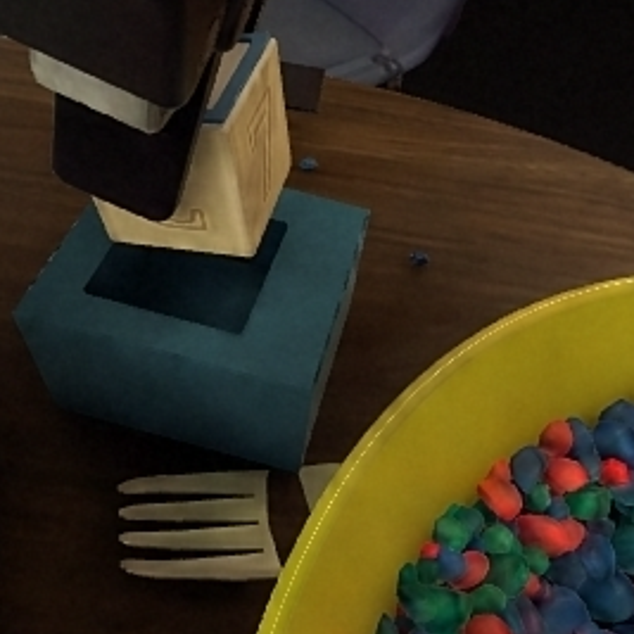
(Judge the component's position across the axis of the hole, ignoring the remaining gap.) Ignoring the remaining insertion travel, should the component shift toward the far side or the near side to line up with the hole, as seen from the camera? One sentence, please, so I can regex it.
It should shift toward the near side.
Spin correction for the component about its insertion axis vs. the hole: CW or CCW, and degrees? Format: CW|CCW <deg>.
CW 2
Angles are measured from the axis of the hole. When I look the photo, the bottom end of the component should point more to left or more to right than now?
left
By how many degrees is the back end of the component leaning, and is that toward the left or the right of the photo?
9°, toward the left.
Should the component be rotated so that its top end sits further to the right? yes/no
yes
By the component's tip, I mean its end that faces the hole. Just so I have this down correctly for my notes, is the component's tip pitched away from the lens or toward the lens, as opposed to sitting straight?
Toward
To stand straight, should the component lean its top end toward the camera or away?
toward
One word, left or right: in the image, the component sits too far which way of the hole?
right
